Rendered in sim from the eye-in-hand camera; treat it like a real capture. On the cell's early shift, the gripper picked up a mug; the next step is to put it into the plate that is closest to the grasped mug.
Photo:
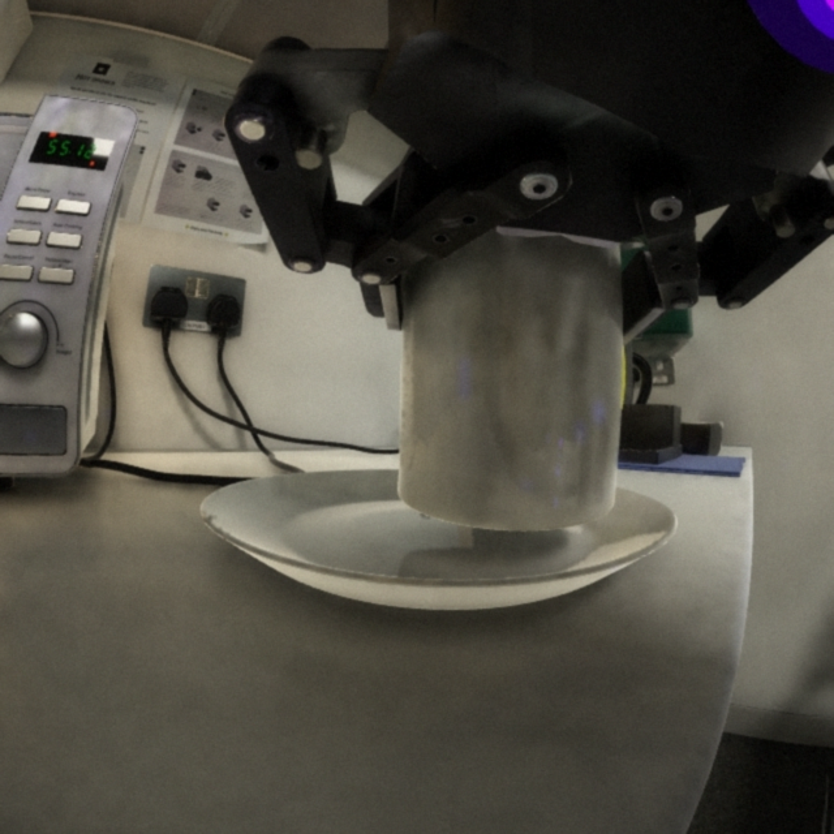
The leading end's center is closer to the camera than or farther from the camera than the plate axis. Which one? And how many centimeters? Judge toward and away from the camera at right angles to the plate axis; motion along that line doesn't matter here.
Unclear from this view: probably between 2.20 cm closer and 1.00 cm closer. A closer look or another angle would help.
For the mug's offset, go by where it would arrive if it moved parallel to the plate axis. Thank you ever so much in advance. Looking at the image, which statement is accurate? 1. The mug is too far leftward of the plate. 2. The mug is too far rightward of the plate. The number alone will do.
2
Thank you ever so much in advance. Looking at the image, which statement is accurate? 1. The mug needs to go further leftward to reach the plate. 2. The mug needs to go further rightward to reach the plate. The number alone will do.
1
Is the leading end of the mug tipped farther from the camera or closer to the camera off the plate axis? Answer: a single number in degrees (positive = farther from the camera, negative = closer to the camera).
+5
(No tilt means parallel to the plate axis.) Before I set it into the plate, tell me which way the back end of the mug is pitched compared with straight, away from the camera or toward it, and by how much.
Toward the camera by 5°
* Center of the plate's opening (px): (439, 496)
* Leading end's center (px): (506, 494)
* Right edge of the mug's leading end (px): (608, 496)
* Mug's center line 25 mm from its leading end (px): (509, 429)
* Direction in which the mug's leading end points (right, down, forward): [-0.02, 1.00, 0.08]
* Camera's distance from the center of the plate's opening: 17.3 cm
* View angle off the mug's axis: 75 degrees
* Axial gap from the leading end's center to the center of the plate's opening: 0.39 cm
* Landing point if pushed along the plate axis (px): (505, 504)
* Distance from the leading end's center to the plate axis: 2.95 cm
